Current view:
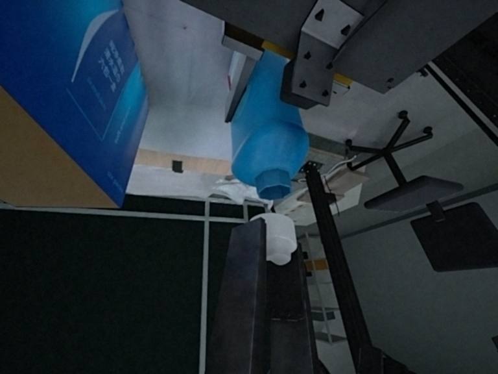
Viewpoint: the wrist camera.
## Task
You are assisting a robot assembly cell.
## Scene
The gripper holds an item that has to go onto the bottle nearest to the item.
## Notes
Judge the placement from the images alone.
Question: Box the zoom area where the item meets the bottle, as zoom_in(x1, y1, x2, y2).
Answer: zoom_in(170, 150, 310, 290)
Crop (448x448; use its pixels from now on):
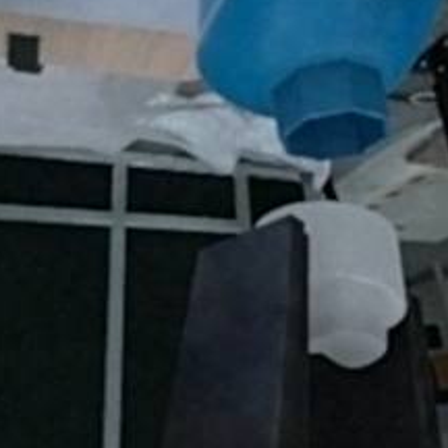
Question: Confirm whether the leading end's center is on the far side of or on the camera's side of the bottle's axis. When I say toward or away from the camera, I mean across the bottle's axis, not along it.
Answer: Far side
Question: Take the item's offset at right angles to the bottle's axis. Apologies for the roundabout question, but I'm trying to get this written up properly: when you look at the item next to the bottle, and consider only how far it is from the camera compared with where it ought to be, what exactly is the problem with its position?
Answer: It's too far from the camera
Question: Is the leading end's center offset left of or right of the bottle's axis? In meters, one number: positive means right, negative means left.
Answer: -0.0059
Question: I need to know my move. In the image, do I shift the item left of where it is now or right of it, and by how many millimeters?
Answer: Right of it, 5.9 mm
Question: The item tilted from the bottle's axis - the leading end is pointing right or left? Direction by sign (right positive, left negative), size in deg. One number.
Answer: 6
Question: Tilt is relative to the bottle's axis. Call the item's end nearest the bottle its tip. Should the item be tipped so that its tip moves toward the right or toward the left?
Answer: Its tip should move toward the left.
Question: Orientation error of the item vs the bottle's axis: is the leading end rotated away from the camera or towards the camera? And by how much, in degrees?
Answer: Away, 13°
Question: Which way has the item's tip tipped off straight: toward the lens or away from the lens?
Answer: Away from the lens, by 13°.
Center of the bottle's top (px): x=335, y=137
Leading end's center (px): x=324, y=240
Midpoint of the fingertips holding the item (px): x=313, y=279
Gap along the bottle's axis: 0.0209 m
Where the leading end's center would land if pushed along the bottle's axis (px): x=312, y=154
